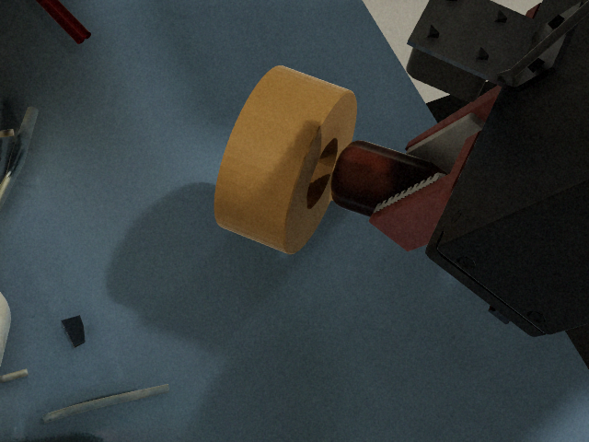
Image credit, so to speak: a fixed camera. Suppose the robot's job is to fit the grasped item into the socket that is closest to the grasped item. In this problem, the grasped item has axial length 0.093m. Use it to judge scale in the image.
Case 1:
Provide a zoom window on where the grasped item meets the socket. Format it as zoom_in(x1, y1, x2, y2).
zoom_in(280, 80, 460, 260)
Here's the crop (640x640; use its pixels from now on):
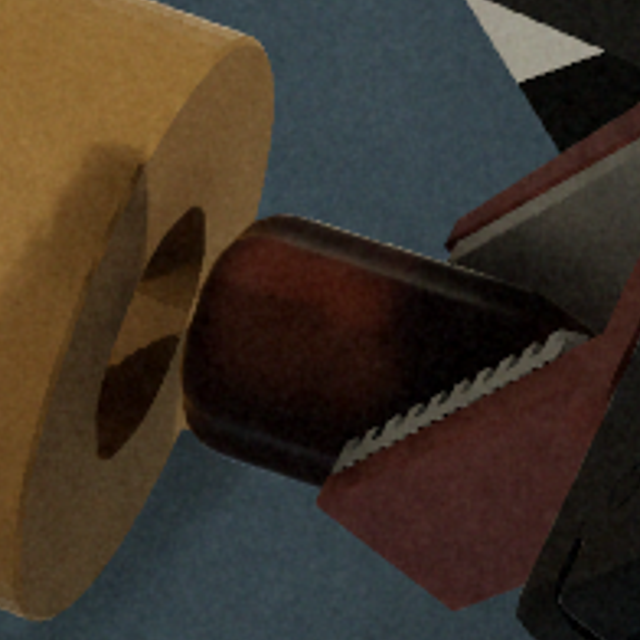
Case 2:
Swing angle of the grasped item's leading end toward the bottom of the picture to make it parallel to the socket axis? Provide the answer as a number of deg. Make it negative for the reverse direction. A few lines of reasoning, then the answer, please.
Leading end at (211, 320)
20 mm back along its center line: (388, 378)
If it were straight, that would be at (387, 387)
The difference has a component of 8.4 px toward the top of the picture
At about 9.7 px/mm, that's 8.4 / 9.7 = 0.9 mm
Its back end leans asin(0.9 / 20) = 3° that way, so its leading end points toward the bottom of the picture
=> -3
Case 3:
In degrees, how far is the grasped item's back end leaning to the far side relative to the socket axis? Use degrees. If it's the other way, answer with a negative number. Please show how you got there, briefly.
Leading end at (211, 320)
20 mm back along its center line: (388, 378)
If it were straight, that would be at (387, 387)
The difference has a component of 2.1 px to the near side
At about 1.69 px/mm, that's 2.1 / 1.69 = 1.2 mm
Its back end leans asin(1.2 / 20) = 3° that way, so its leading end points to the far side
=> -3
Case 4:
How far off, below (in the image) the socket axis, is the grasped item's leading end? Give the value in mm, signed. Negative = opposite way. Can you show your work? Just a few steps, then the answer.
Leading end at (211, 320), socket at (151, 333)
Gap along the axis ≈ 6.6 mm
Pushed straight in, it lands at (155, 298)
Its miss has a component of 34.1 px toward the top of the picture
Scale that way ≈ 9.51 px/mm
Offset = 34.1 / 9.51 = 3.6 mm
=> -3.6
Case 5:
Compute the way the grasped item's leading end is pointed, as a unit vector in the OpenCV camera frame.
[-0.90, -0.31, 0.30]
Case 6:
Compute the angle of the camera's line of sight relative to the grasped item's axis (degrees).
74
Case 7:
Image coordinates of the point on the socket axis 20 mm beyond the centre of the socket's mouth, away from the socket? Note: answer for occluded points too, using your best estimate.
(324, 400)
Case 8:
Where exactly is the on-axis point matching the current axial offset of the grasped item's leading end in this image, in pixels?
(207, 355)
